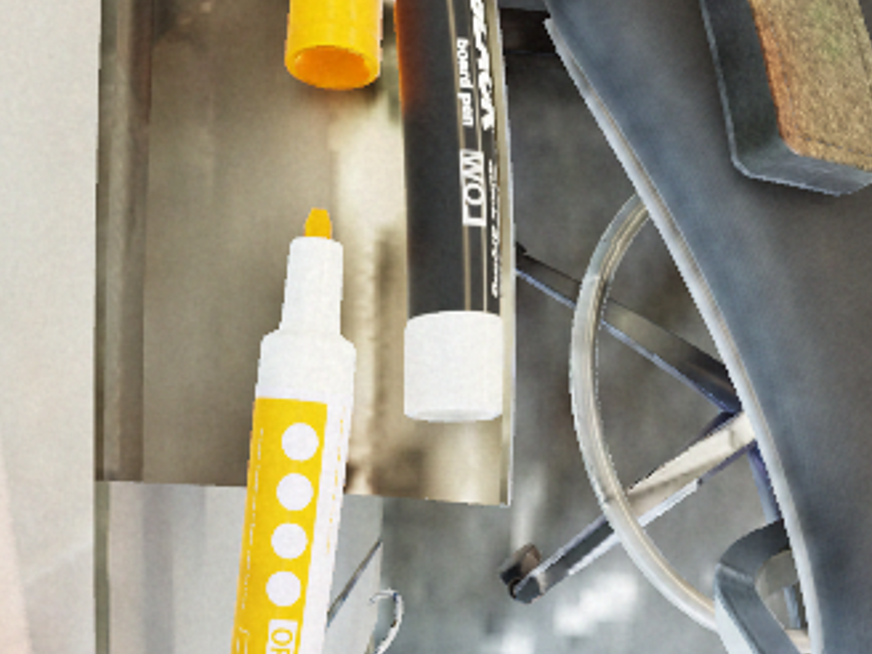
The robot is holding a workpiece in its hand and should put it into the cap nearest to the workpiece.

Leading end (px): (319, 209)
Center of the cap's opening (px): (332, 67)
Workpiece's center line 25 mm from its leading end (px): (309, 343)
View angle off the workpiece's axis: 74.1°
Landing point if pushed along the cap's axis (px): (328, 67)

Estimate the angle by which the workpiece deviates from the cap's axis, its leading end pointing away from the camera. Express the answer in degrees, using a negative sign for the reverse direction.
-4.2

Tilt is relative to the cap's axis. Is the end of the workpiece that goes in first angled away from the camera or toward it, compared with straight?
toward

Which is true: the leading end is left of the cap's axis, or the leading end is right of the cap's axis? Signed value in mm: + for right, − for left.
-0.7
